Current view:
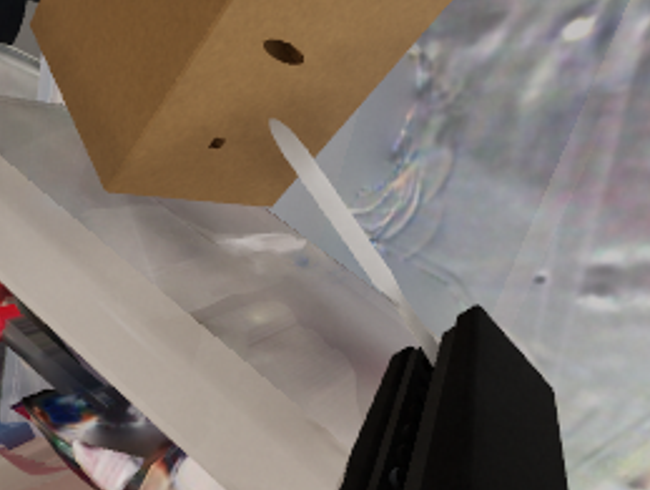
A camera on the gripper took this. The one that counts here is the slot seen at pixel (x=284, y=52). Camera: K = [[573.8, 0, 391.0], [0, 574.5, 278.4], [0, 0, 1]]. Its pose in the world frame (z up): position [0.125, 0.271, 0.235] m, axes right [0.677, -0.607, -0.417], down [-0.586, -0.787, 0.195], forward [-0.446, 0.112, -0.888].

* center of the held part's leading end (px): (273, 119)
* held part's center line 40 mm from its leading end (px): (414, 323)
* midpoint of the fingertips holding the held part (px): (470, 385)
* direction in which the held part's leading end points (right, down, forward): [-0.57, -0.82, 0.01]
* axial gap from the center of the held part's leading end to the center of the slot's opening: 8.5 mm
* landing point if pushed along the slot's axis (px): (251, 83)
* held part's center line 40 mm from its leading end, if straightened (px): (397, 326)
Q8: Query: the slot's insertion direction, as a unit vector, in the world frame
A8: [0.00, 0.98, -0.22]
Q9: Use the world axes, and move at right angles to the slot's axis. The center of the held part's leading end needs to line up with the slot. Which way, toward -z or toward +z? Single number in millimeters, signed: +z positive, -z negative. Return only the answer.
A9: -1.6
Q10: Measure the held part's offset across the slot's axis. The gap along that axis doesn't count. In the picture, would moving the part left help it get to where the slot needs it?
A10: No
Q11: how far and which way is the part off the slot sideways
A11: 7.3 mm left
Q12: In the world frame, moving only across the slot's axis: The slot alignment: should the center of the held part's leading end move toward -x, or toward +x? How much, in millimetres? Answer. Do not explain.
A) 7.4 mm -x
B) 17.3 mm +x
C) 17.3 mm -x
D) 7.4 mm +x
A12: D
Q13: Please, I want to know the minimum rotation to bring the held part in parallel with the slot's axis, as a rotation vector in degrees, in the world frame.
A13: [-17, 1, 5]
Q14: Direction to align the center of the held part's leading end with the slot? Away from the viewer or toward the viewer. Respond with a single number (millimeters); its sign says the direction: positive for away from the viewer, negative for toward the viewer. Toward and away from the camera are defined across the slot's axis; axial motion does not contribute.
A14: -1.9
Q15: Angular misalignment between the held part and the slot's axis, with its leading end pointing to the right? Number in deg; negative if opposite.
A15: -3
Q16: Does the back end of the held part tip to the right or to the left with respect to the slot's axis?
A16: right
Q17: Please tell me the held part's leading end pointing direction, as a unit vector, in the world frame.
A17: [0.09, 0.99, 0.07]
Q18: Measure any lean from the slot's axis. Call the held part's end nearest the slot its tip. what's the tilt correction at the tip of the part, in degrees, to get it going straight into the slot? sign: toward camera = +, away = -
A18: -17°
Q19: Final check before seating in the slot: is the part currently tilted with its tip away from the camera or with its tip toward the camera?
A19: It is tilted with its tip 17° toward the camera.
